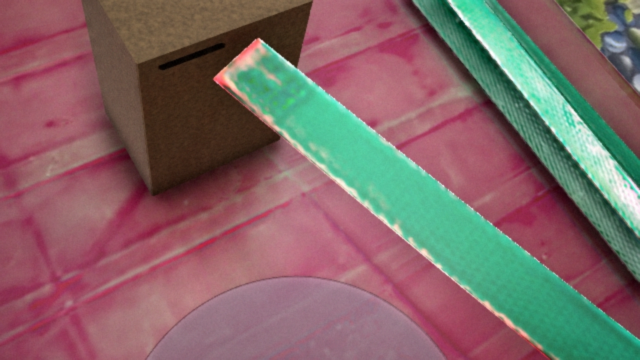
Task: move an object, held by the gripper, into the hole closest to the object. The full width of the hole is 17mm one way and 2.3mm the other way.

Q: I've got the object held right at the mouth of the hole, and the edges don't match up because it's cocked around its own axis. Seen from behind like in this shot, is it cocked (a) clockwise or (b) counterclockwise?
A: b
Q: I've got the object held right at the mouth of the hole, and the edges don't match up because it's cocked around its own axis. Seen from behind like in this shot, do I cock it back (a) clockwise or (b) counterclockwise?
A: a
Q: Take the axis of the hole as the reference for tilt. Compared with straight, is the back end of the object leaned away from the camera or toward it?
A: Away from the camera
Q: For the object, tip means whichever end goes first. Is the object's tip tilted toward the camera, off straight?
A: Yes.
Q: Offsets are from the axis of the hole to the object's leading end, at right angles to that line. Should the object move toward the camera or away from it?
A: toward
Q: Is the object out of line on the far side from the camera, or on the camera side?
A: On the far side from the camera, 3 mm.
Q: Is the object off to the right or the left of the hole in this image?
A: The right
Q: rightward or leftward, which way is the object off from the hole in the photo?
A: rightward
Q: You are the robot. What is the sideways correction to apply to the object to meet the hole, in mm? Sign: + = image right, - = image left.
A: -8 mm
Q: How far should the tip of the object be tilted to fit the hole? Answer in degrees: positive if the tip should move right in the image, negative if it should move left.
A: +17°
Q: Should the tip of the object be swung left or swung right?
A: It should be swung right.
